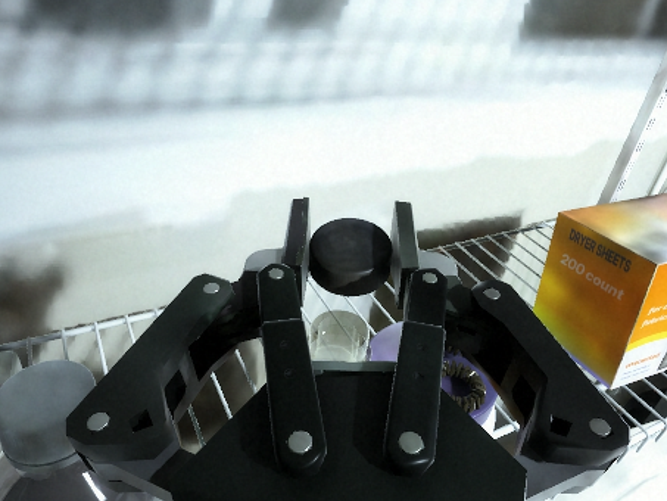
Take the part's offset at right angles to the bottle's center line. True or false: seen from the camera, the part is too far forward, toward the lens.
True

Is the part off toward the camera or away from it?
toward

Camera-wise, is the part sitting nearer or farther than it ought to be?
nearer

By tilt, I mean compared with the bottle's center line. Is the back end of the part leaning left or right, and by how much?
Left, 4°

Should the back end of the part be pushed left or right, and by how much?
Right, 4°

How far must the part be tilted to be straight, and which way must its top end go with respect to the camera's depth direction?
10 degrees, top end away from the camera
